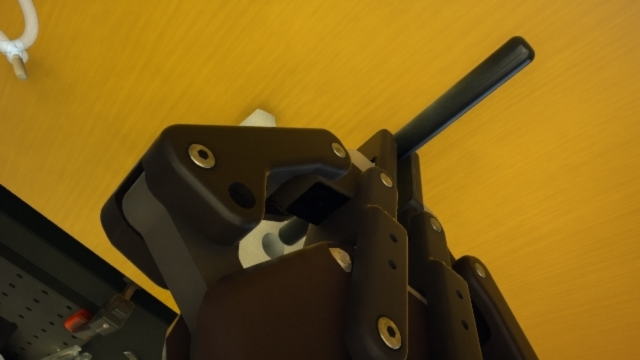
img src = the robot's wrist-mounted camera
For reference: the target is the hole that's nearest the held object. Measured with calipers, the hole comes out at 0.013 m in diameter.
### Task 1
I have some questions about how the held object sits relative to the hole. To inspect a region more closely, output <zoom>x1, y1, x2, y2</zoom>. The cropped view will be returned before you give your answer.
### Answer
<zoom>230, 190, 330, 290</zoom>
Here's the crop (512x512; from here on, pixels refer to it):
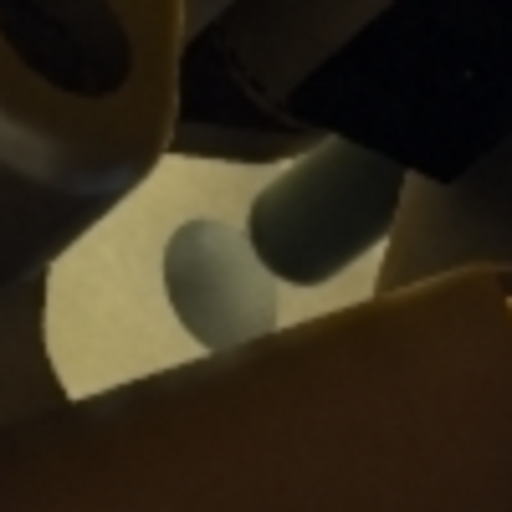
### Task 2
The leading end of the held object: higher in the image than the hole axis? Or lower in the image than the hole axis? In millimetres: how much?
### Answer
Higher, 0.5 mm
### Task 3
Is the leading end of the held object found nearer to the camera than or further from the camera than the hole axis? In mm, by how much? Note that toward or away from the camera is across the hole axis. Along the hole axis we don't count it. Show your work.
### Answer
Leading end at [278, 248], hole at [222, 287]
Gap along the axis ≈ 5.5 mm
Pushed straight in, it lands at [238, 271]
Its miss has a component of 22.7 px further from the camera
Scale that way ≈ 7.94 px/mm
Offset = 22.7 / 7.94 = 2.9 mm
=> Further, 2.9 mm
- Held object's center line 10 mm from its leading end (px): [350, 191]
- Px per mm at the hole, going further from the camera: 8.0
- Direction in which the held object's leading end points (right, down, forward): [-0.65, 0.55, 0.51]
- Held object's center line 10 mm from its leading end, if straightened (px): [354, 205]
